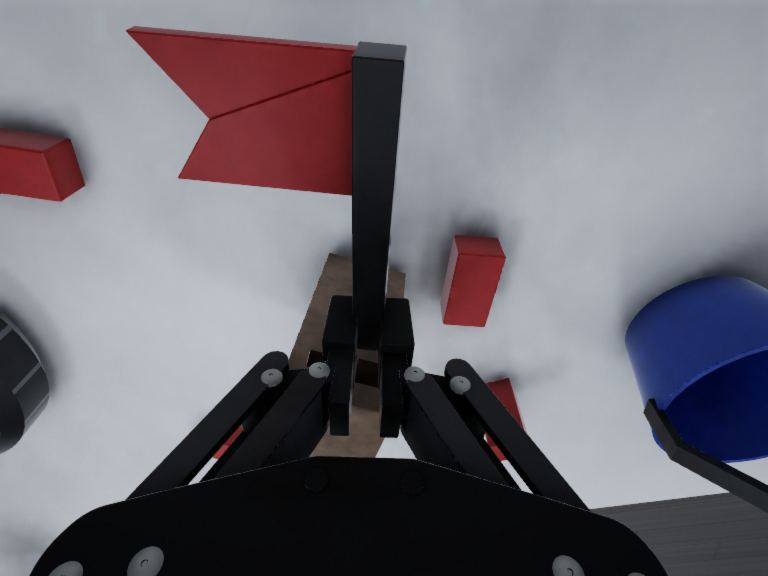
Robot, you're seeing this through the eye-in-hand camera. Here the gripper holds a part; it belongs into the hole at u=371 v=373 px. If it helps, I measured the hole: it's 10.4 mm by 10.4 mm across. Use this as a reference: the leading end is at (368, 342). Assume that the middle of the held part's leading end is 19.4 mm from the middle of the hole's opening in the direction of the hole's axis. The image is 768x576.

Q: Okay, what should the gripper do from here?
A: Tilt the part's tail end 10° to the right and 11° away from the viewer, pivoting on its leading end. Shift the part 4.3 mm to the right and 6.6 mm away from the viewer. Then guide it straight in.

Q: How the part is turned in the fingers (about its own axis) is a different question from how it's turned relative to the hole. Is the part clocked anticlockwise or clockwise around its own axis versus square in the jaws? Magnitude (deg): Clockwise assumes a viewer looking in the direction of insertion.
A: Clockwise, 5°

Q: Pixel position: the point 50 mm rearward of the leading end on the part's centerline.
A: (374, 194)

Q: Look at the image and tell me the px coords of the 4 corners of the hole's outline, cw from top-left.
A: (358, 358), (387, 365), (385, 389), (354, 382)

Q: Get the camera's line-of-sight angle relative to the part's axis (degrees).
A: 36°

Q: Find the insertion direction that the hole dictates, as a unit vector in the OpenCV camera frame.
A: [-0.26, 0.76, 0.59]

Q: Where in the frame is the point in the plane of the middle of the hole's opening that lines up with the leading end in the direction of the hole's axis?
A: (353, 383)
